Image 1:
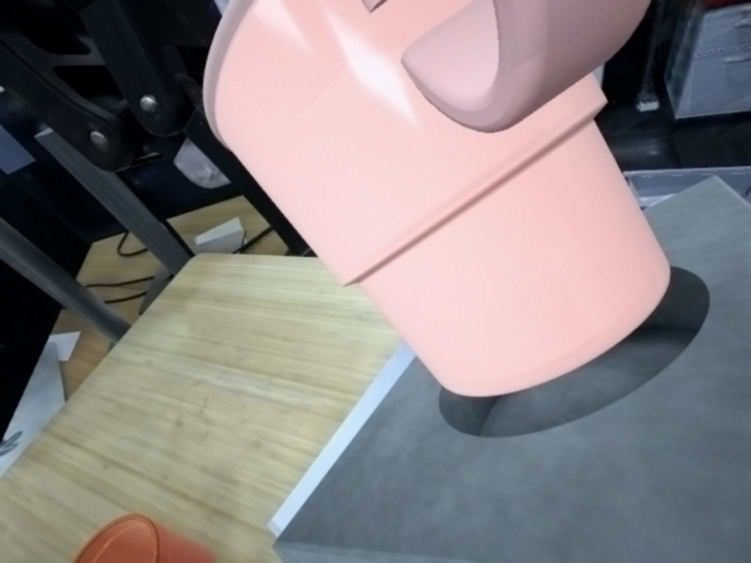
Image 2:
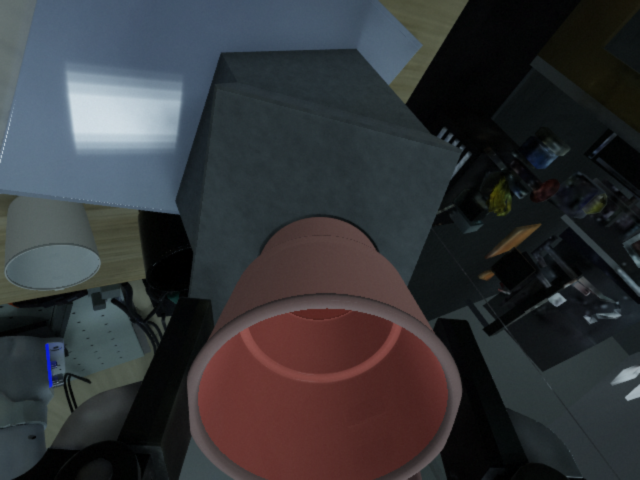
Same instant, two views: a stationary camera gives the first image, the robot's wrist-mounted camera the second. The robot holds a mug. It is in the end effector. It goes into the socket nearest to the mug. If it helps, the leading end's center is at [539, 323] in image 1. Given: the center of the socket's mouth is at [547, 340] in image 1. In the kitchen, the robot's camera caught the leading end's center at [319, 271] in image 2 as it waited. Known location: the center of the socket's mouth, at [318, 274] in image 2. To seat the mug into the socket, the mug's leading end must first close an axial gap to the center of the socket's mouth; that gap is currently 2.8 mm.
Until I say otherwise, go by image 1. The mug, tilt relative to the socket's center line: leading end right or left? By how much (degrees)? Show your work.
Leading end at [539, 323]
50 mm back along its center line: [398, 117]
If it were straight, that would be at [396, 119]
The difference has a component of 2.5 px right
At about 5.33 px/mm, that's 2.5 / 5.33 = 0.5 mm
Its back end leans asin(0.5 / 50) = 1° that way, so its leading end points left
=> Left, 1°

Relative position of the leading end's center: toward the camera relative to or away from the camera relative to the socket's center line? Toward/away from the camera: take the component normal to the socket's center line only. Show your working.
Image 1: leading end at [539, 323], socket at [547, 340]
Image 2: leading end at [319, 271], socket at [318, 274]
Let g be the gap along the axis, d the offset away from image 1's camera, and s the offset to the right in image 1
s ≈ 0.6 mm
In image 1 it looks 3.6 mm out along the axis: 0.91 g + 0.4 d = 3.6
In image 2 it looks -1.0 mm out along the axis: 0.49 g - 0.86 d - 0.14 s = -1.0
Solving: g = 2.8 mm, d = 2.7 mm
=> Away

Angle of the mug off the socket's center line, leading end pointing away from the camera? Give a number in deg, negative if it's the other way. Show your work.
If it were straight, the mug would be seen about 69° from end-on
It's seen about 69° from end-on
Its back end leans 69 - 69 = 0°
=> 0

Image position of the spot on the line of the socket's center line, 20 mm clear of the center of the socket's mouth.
[489, 258]

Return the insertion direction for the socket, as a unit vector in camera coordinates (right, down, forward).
[0.58, 0.81, 0.04]

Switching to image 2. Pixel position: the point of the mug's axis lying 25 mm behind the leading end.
[320, 309]

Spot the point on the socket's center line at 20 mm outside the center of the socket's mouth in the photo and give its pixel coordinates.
[319, 302]

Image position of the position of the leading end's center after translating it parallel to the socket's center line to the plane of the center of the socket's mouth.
[319, 268]

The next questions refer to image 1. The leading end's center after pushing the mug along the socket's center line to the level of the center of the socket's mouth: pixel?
[546, 334]
